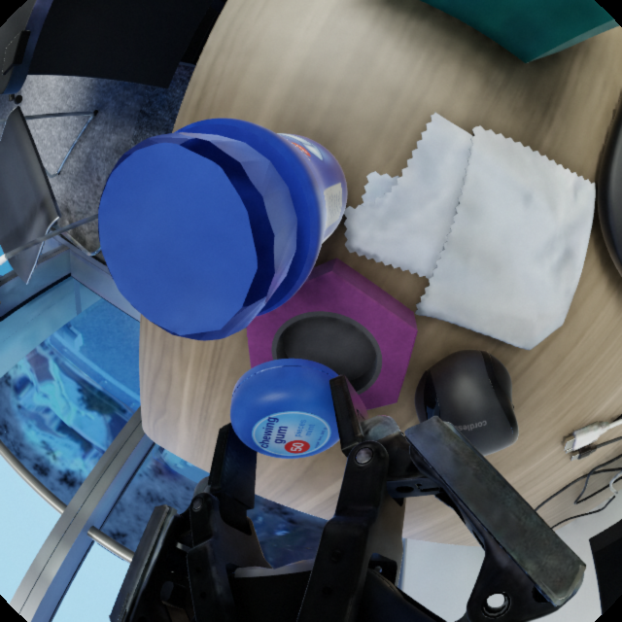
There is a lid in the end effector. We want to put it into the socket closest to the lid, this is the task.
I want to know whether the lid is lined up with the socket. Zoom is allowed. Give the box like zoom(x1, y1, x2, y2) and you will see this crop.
zoom(210, 250, 430, 470)
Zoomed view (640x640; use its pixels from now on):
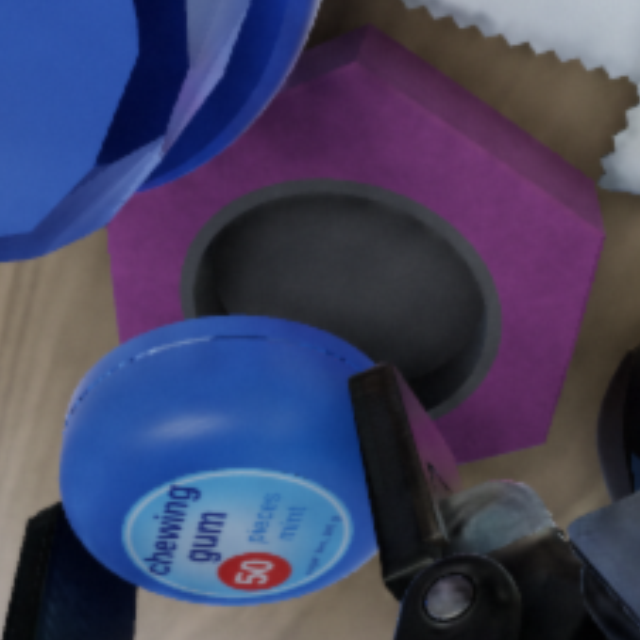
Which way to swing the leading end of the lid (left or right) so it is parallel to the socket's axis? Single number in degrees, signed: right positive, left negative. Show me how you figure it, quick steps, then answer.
Leading end at (234, 438)
20 mm back along its center line: (238, 535)
If it were straight, that would be at (200, 532)
The difference has a component of 37.1 px right
At about 6.85 px/mm, that's 37.1 / 6.85 = 5.4 mm
Its back end leans asin(5.4 / 20) = 16° that way, so its leading end points left
Answer: 16
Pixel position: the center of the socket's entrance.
(336, 322)
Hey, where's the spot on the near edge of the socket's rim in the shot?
(376, 200)
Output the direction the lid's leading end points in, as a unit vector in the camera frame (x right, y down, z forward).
[-0.08, -0.49, 0.87]
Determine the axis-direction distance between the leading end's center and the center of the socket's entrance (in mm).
34.5
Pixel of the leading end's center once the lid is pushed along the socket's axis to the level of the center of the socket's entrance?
(279, 311)
